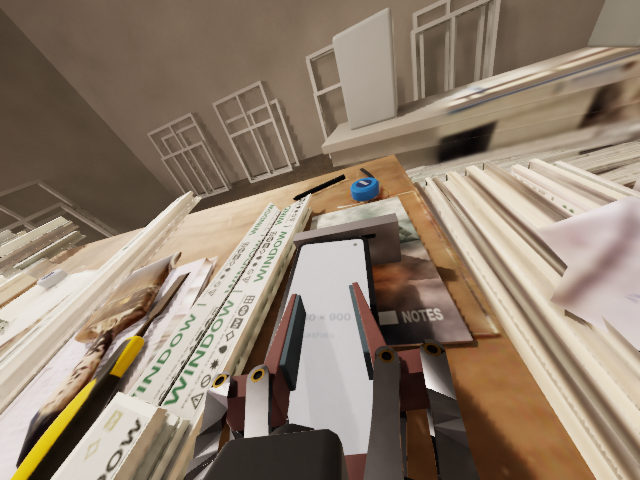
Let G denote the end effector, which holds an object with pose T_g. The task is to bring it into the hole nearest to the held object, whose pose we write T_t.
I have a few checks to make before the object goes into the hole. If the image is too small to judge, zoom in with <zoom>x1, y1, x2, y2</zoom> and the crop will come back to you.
<zoom>180, 140, 460, 420</zoom>
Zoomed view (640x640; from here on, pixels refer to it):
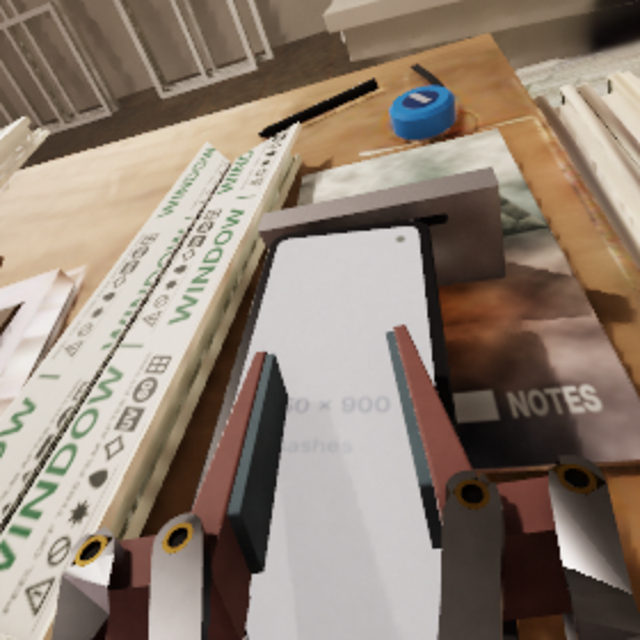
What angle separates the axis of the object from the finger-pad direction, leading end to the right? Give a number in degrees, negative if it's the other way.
9
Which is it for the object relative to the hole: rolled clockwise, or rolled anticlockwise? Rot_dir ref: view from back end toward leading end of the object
clockwise
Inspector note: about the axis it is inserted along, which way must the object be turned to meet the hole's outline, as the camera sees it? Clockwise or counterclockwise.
counterclockwise
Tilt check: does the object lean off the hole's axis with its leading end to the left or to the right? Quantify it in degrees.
1 deg right
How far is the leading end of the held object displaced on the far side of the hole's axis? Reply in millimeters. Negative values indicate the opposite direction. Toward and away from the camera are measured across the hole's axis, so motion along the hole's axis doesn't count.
-6.2
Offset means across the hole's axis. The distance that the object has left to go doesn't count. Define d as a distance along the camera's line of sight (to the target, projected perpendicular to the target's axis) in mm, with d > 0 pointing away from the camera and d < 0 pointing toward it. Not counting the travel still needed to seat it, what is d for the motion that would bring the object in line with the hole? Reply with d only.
6.2
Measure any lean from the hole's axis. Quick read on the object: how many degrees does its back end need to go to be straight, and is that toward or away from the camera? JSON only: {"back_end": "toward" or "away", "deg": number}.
{"back_end": "away", "deg": 2}
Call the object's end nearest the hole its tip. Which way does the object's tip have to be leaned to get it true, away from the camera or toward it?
Toward
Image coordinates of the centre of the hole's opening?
(369, 231)
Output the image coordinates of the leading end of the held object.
(347, 229)
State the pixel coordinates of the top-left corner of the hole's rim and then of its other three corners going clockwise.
(295, 240), (447, 212), (449, 222), (299, 249)
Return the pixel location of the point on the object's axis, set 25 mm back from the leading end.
(344, 262)
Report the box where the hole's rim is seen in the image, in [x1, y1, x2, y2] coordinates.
[295, 212, 449, 249]
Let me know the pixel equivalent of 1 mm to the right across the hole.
1.8
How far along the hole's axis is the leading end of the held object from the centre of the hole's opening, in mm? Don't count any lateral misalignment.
5.7 mm
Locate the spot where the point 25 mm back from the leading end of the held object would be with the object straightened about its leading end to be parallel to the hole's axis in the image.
(345, 263)
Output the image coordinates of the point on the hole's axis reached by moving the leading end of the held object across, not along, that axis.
(369, 239)
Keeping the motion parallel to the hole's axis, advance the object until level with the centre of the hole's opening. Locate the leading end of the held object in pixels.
(348, 222)
